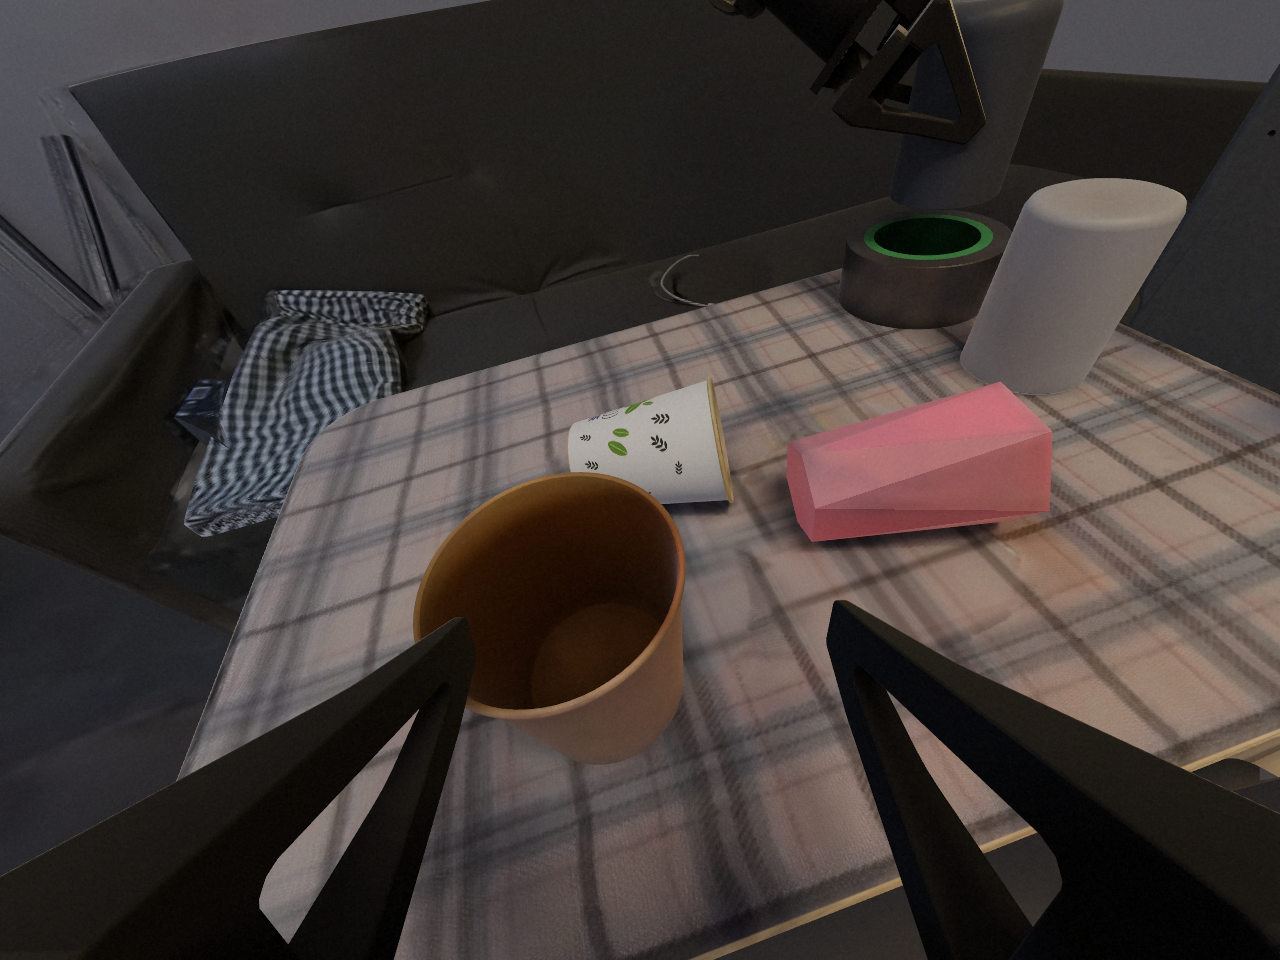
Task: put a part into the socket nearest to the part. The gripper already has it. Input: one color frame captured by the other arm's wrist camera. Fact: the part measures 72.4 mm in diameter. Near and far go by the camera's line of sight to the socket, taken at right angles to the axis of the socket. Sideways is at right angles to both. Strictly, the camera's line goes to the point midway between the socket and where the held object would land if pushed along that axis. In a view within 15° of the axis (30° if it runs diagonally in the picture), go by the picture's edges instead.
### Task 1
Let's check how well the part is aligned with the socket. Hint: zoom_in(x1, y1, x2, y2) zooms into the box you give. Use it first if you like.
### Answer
zoom_in(770, 0, 1160, 390)
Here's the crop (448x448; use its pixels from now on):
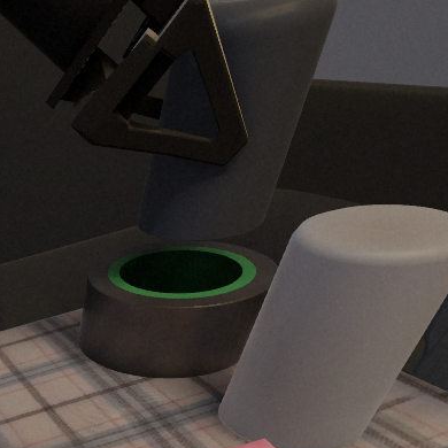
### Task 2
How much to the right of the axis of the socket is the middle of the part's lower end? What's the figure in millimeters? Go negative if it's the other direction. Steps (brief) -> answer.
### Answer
Bottom at (197, 219), socket at (178, 270)
Gap along the axis ≈ 30.8 mm
Pushed straight in, it lands at (183, 269)
Its miss has a component of 5.0 px to the right
Scale that way ≈ 1.63 px/mm
Offset = 5.0 / 1.63 = 3.1 mm
Answer: +3.1
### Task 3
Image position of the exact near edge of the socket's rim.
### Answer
(172, 293)
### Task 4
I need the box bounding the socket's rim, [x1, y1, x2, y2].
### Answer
[119, 250, 242, 293]
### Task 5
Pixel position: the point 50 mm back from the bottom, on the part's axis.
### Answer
(224, 124)
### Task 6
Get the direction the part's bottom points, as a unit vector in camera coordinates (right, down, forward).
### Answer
[0.16, 0.67, 0.73]
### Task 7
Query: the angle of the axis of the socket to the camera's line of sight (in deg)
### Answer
69°
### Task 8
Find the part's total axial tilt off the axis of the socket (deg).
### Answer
1°
